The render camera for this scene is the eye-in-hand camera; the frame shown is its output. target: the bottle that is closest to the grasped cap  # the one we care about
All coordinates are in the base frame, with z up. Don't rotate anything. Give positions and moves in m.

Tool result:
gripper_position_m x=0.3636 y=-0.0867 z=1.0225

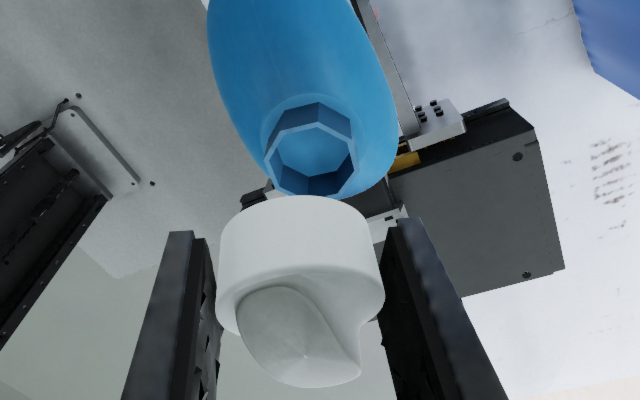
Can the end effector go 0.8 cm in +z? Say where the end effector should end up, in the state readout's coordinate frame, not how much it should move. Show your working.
Now at x=0.3636 y=-0.0867 z=1.0225
Move by x=0.0000 y=0.0000 z=0.0080
x: 0.3636 + 0.0000 = 0.3636
y: -0.0867 + 0.0000 = -0.0867
z: 1.0225 + 0.0080 = 1.0305
Answer: x=0.3636 y=-0.0867 z=1.0305

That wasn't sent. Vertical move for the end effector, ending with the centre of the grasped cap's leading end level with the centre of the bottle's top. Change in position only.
x=0.0000 y=0.0000 z=-0.0316
